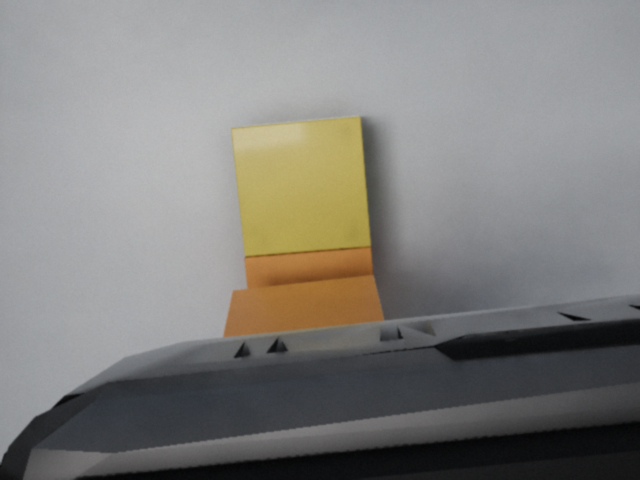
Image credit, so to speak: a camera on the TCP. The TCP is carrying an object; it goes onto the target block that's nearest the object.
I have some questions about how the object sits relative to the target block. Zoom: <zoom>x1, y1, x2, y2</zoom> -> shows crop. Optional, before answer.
<zoom>110, 160, 430, 480</zoom>
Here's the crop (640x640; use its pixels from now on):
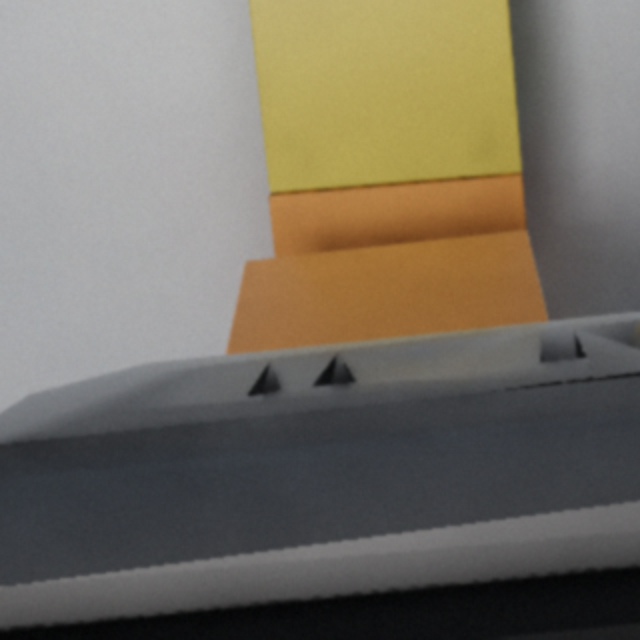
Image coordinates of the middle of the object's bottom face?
(401, 370)
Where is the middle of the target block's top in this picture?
(406, 309)
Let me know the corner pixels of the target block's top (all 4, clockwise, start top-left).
(266, 194), (523, 173), (543, 421), (293, 440)
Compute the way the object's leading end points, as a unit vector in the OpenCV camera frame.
[-0.02, -0.33, 0.94]
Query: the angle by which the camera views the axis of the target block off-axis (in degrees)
16
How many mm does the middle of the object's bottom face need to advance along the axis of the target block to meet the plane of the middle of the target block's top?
21.9 mm
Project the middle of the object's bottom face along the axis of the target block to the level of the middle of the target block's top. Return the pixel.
(408, 328)
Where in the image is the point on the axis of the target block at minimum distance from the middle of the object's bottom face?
(399, 350)
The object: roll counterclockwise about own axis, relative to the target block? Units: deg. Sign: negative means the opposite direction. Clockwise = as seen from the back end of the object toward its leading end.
1
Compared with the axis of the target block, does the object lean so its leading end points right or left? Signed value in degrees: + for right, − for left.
-5
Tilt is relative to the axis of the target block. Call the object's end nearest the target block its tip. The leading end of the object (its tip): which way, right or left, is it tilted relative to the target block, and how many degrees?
Left, 5°
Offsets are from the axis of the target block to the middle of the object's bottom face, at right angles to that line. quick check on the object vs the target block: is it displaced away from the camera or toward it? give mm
away from the camera, 3.0 mm
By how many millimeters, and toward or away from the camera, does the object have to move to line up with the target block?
3.0 mm toward the camera.
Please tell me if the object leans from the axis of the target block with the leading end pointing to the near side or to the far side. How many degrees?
9° to the near side
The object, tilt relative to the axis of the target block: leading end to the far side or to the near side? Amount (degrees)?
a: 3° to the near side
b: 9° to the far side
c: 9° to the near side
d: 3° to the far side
c
